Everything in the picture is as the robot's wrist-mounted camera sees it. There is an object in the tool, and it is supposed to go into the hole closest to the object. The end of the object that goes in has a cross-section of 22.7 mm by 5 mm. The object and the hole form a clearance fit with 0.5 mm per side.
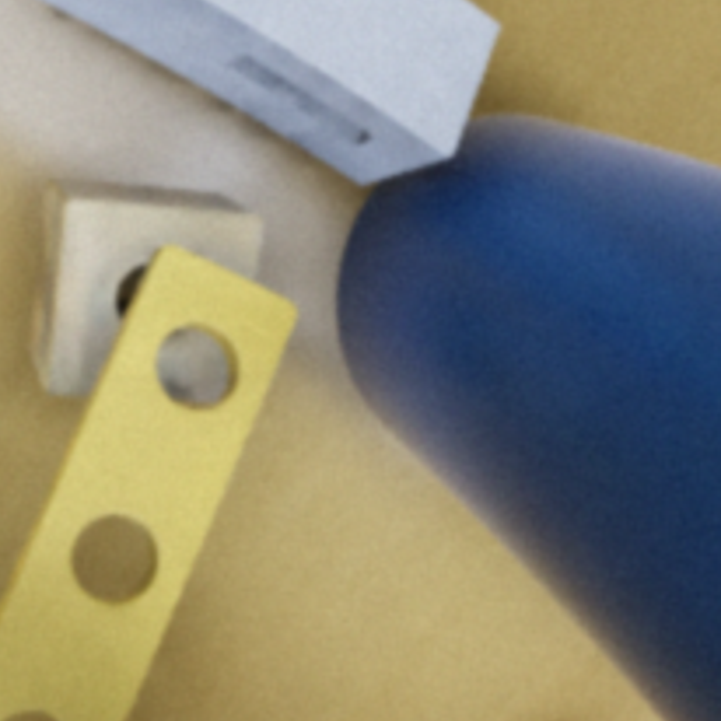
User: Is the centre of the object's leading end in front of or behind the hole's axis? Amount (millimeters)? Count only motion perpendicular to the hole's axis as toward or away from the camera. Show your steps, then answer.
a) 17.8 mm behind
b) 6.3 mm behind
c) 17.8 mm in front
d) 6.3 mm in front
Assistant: Leading end at [231, 273], hole at [301, 100]
Gap along the axis ≈ 28.1 mm
Pushed straight in, it lands at [297, 118]
Its miss has a component of 18.4 px away from the viewer
Scale that way ≈ 2.92 px/mm
Offset = 18.4 / 2.92 = 6.3 mm
=> b

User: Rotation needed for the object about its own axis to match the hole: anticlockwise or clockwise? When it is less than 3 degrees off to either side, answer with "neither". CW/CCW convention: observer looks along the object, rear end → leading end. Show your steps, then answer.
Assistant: Across its leading end, its midline runs from [165, 239] to [295, 308]
Matched to the hole, that would run from [168, 237] to [291, 309]
So it's rolled about 7° anticlockwise
=> clockwise

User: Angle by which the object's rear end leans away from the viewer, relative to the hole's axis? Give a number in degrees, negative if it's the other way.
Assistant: -1
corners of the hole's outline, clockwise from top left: [225, 64], [243, 53], [375, 137], [354, 145]
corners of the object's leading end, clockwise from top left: [160, 242], [170, 235], [301, 306], [288, 311]
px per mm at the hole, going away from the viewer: 3.0
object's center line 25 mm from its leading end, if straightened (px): [166, 426]
